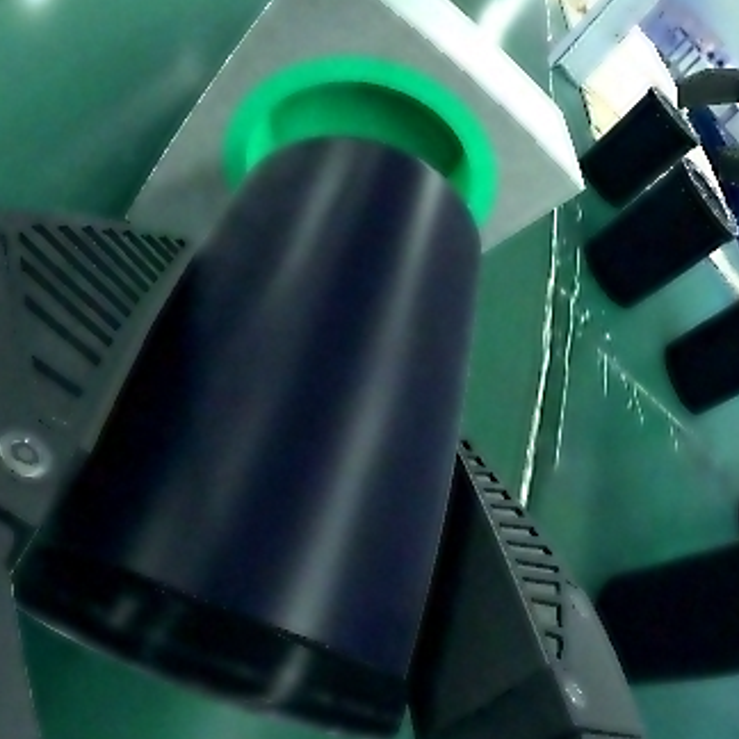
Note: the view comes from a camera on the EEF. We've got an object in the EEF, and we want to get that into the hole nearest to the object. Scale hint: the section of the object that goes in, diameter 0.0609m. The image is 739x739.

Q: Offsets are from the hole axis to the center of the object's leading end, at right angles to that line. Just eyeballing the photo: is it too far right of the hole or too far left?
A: It's too far right.

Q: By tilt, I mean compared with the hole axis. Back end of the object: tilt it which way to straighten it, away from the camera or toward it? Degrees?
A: Away from the camera, 3°

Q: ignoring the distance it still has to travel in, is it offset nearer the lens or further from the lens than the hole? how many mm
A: nearer the lens, 4.2 mm

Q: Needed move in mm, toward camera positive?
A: -4.2 mm

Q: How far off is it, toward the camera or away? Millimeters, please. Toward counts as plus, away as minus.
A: +4.2 mm

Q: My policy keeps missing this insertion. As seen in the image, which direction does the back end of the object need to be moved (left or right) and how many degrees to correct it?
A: Right, 6 degrees

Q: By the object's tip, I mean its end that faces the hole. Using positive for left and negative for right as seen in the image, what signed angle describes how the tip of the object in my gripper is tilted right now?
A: -6°

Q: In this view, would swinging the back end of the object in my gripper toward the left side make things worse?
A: Yes
